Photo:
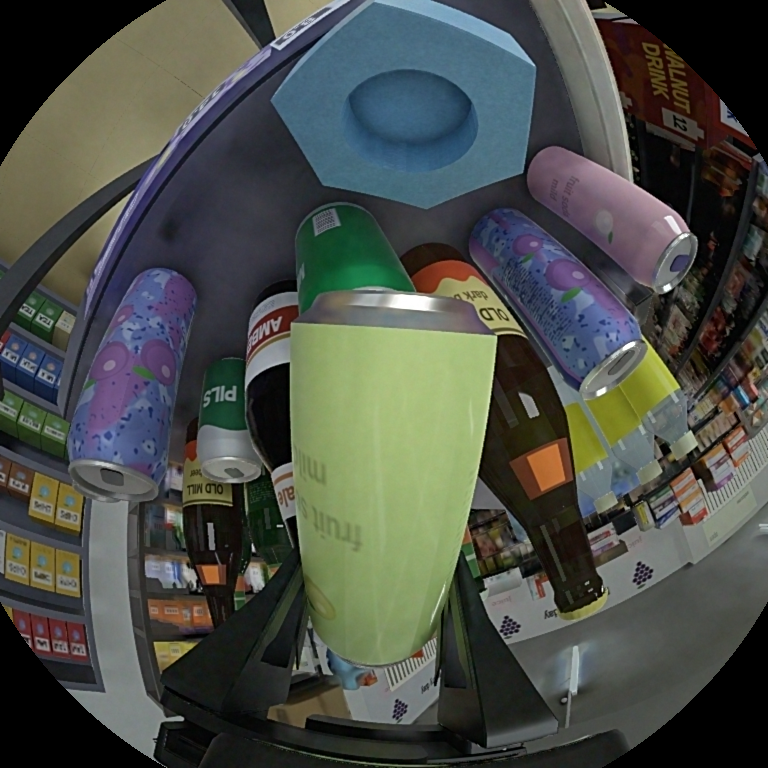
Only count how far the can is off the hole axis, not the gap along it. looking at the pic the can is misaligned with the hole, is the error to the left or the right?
to the left
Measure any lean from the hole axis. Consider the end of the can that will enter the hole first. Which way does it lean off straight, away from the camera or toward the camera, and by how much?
Toward the camera, 20°
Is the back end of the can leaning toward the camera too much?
No
